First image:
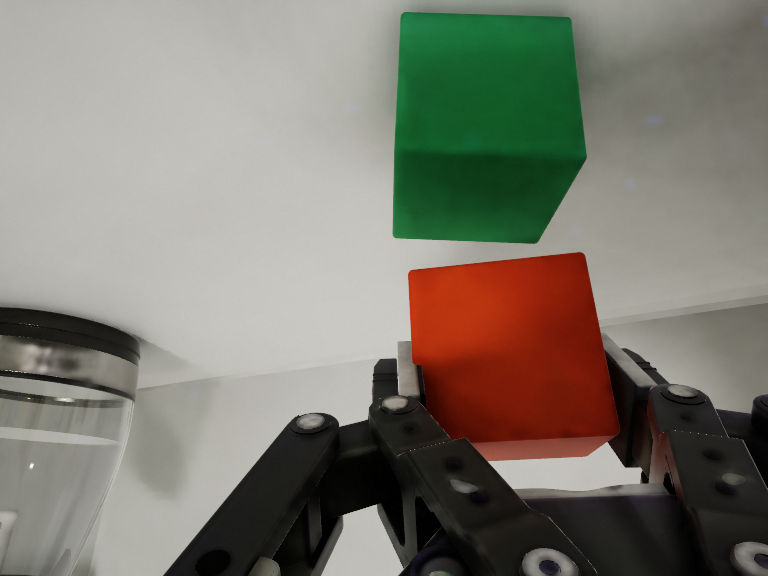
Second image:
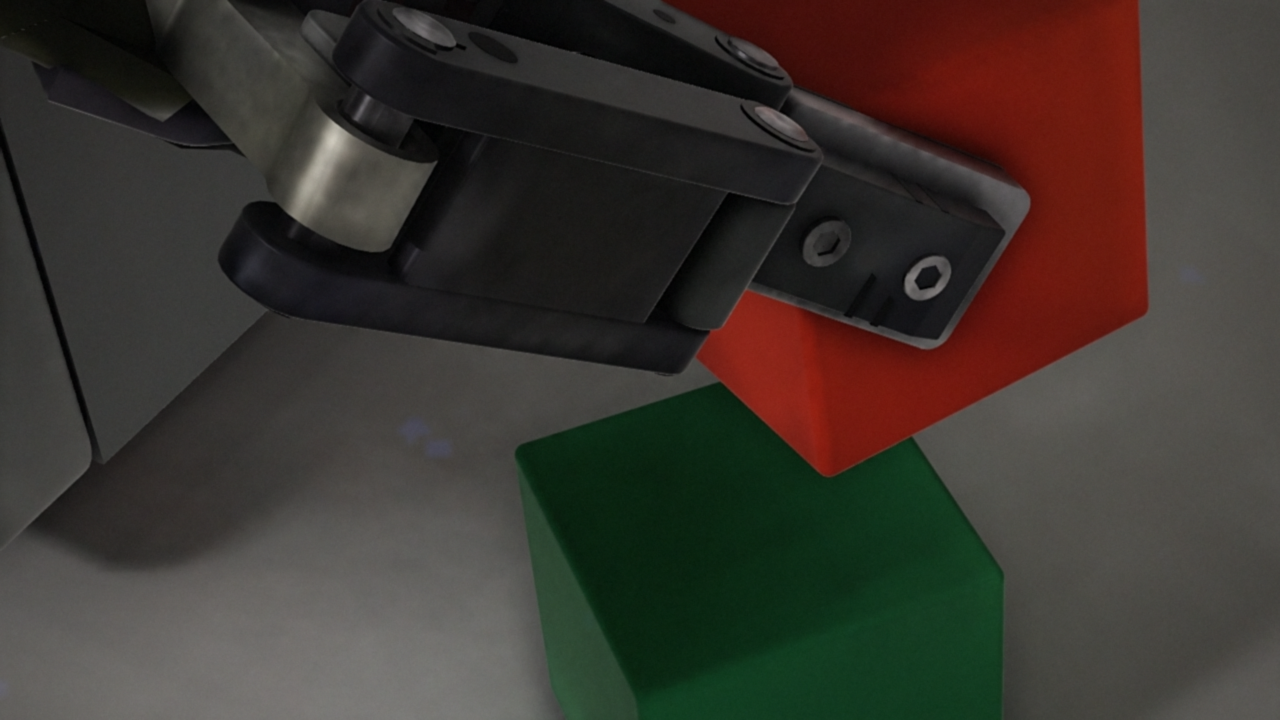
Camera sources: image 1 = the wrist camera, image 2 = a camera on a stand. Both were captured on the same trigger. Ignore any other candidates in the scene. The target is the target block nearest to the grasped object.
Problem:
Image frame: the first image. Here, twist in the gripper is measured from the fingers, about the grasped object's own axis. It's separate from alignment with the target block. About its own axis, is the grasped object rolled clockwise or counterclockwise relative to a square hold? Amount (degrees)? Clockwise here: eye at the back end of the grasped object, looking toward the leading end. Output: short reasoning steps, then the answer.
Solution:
Across its leading end, its midline runs from (417, 300) to (573, 285)
Square in the fingers, that would run from (417, 296) to (571, 289)
So it's rolled about 8° counterclockwise
Answer: counterclockwise, 8°
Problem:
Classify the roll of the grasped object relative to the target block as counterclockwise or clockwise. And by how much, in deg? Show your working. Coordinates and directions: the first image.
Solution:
Across its leading end, its midline runs from (417, 300) to (573, 285)
Matched to the target block, that would run from (417, 294) to (570, 290)
So it's rolled about 11° counterclockwise
Answer: counterclockwise, 11°
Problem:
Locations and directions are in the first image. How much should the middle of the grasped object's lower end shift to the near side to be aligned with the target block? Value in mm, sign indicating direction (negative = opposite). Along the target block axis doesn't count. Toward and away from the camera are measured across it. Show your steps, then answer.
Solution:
The first image: leading end at (493, 292), target block at (476, 205)
The second image: leading end at (879, 304), target block at (750, 505)
Let g be the gap along the axis, d the offset away from the first image's camera, and s the offset to the right in the first image
s ≈ 4.7 mm
In the first image it looks 28.2 mm out along the axis: 0.86 g + 0.51 d - 0.01 s = 28.2
In the second image it looks 18.6 mm across the axis (right is positive): 0.87 d - 0.49 s = 18.6
Solving: g = 18.6 mm, d = 24.0 mm
Answer: +24.0
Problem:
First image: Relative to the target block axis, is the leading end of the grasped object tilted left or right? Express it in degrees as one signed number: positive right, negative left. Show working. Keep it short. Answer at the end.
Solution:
Leading end at (493, 292)
30 mm back along its center line: (504, 384)
If it were straight, that would be at (496, 385)
The difference has a component of 8.0 px right
At about 3.39 px/mm, that's 8.0 / 3.39 = 2.4 mm
Its back end leans asin(2.4 / 30) = 5° that way, so its leading end points left
Answer: -5
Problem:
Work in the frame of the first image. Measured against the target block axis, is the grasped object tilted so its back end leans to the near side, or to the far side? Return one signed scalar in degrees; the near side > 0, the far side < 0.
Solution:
+1
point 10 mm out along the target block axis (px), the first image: (476, 235)
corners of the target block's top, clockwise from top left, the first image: (393, 151), (589, 158), (537, 245), (391, 239)
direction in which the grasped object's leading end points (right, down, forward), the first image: [-0.03, -0.91, 0.40]
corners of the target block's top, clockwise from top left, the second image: (509, 442), (849, 335), (1009, 573), (637, 699)
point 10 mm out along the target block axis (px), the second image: (746, 449)
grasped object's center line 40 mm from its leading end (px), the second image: (850, 42)
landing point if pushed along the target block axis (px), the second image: (883, 410)
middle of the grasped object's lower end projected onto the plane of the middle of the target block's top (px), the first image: (492, 241)
